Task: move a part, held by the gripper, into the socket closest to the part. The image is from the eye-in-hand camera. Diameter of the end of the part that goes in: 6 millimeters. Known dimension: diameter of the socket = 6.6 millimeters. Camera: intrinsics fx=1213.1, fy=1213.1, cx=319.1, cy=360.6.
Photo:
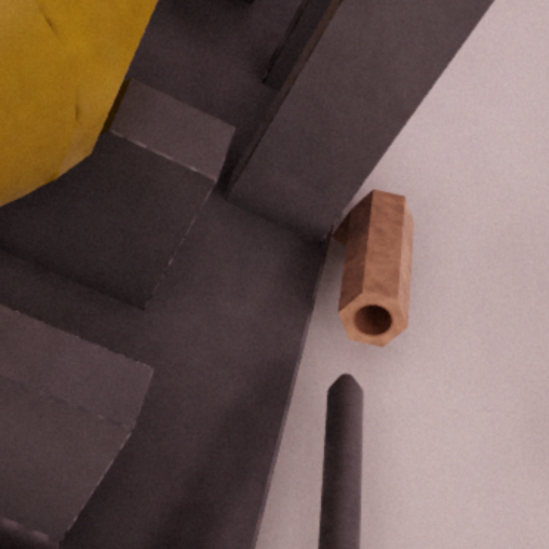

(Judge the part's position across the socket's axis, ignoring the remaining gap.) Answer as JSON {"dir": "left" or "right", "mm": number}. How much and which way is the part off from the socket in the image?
{"dir": "left", "mm": 3}
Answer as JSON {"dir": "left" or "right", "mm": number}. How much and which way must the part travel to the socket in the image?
{"dir": "right", "mm": 3}
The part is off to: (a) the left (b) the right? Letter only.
a
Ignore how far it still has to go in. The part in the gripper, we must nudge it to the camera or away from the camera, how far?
To the camera, 2 mm.
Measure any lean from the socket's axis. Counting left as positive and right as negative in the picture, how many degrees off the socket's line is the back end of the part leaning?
-3°
